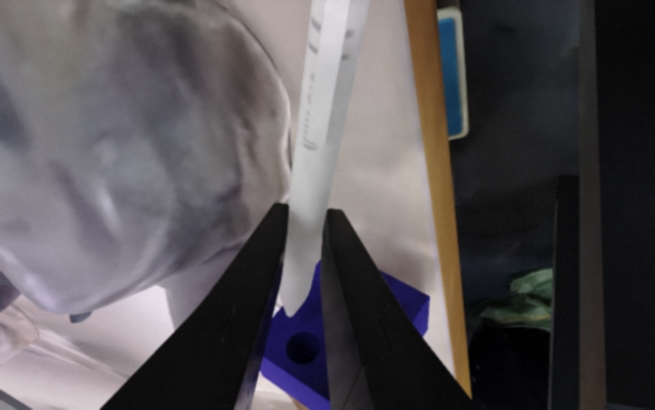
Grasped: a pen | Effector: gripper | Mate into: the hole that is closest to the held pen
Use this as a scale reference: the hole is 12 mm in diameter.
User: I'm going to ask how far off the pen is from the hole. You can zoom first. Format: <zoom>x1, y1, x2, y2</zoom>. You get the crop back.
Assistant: <zoom>190, 230, 340, 380</zoom>
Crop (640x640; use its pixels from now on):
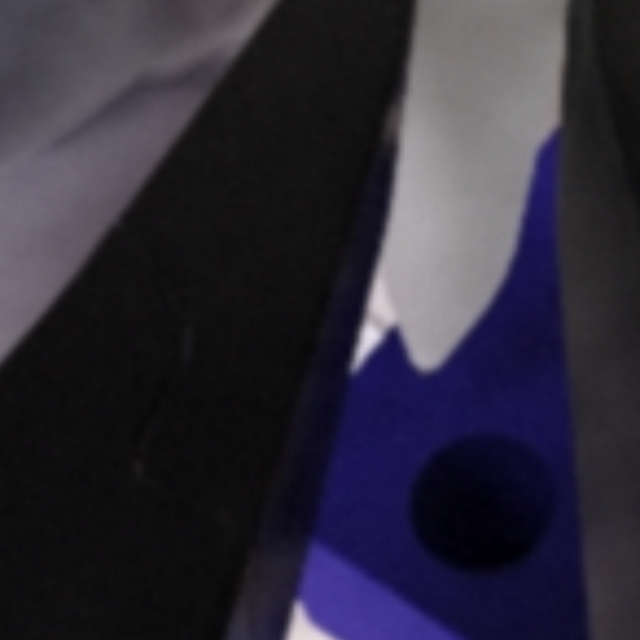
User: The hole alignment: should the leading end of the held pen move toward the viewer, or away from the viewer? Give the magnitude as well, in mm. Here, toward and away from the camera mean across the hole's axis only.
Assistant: 8.3 mm toward
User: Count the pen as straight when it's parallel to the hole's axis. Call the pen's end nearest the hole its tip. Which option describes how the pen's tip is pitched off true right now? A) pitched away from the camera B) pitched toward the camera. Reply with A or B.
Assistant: A
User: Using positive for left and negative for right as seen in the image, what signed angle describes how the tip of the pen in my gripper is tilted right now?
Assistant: 12°
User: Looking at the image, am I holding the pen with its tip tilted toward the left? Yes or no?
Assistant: Yes
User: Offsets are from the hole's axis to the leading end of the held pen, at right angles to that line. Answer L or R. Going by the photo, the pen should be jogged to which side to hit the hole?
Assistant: R
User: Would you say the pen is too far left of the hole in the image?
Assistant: Yes
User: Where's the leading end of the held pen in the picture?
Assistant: (424, 372)
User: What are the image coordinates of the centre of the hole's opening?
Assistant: (482, 501)
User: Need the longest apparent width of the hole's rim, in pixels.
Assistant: 149
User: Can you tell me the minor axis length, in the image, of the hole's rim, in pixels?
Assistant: 133
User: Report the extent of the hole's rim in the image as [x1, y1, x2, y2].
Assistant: [409, 434, 555, 570]
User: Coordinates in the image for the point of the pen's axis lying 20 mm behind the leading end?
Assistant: (444, 249)
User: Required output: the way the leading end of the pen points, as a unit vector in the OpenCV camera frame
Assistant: [-0.13, 0.62, 0.78]
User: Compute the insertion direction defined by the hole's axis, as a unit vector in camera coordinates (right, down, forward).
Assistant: [0.11, 0.64, 0.76]
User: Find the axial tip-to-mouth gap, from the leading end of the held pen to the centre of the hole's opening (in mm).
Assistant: 8.3
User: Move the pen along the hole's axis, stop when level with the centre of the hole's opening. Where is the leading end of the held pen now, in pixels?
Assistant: (440, 419)
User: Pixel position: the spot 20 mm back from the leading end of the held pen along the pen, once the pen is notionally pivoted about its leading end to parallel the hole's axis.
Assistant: (381, 243)
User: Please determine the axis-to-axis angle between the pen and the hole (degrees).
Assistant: 14
